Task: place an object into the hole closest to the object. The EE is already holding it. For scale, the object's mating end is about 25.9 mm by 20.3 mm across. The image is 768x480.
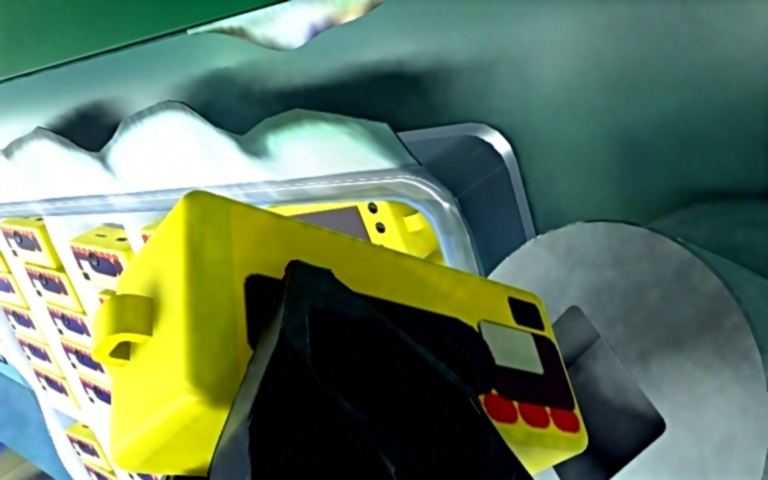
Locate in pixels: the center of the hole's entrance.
(575, 400)
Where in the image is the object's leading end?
(520, 393)
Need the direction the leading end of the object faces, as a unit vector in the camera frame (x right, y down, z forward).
[0.77, 0.25, 0.59]
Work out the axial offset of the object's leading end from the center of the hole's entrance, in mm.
14.8 mm
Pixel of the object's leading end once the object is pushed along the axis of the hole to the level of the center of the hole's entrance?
(575, 400)
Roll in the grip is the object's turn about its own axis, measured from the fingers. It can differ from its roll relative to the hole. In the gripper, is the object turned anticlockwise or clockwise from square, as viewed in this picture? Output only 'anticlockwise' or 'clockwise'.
clockwise
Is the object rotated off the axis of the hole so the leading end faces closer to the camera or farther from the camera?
Closer
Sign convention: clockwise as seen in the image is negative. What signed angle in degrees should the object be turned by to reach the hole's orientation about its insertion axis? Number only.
15
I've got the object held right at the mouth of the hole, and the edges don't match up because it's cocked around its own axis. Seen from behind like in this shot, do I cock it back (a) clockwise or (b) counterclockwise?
b
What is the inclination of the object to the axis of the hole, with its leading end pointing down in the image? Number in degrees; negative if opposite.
+2
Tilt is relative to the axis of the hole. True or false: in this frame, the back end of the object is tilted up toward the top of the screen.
True
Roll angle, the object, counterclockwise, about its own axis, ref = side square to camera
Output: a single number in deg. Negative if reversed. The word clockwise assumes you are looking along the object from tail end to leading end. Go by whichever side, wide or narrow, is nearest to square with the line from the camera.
+31
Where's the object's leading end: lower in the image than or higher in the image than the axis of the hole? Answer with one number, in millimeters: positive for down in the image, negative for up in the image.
0.0
